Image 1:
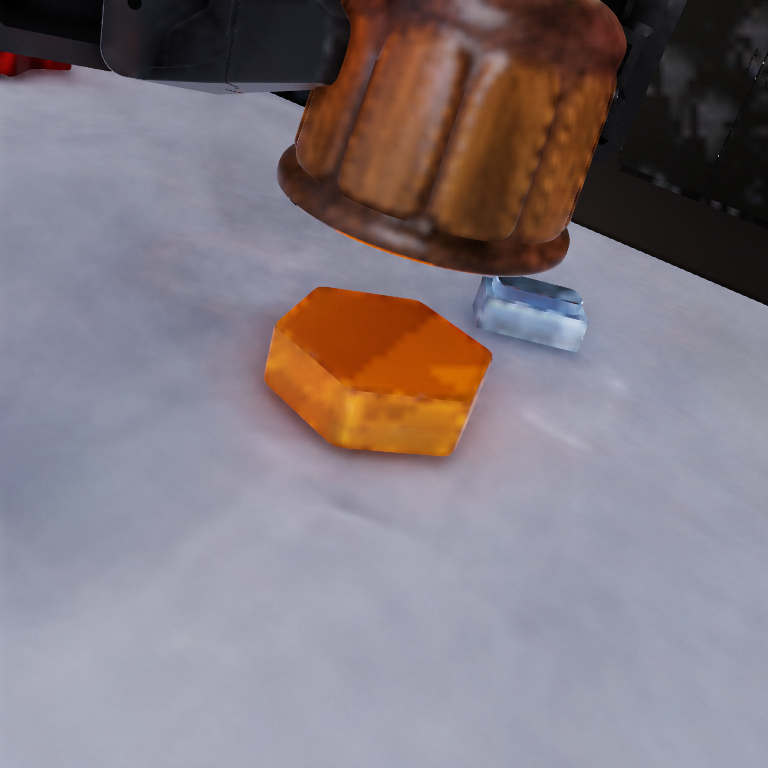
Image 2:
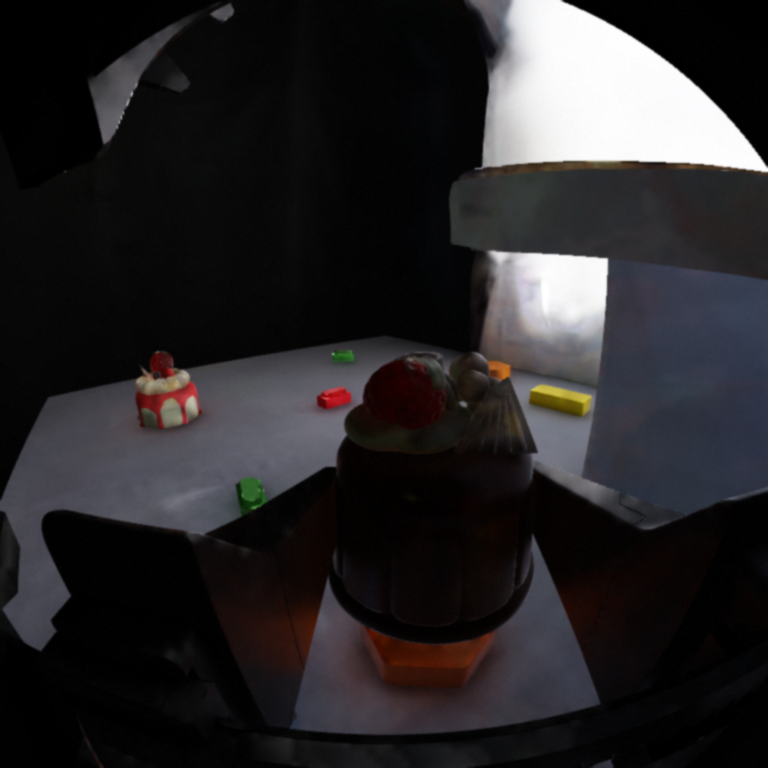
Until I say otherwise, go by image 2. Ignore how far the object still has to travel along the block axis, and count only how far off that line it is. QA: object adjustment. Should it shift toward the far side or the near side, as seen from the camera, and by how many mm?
Far side, 3.5 mm
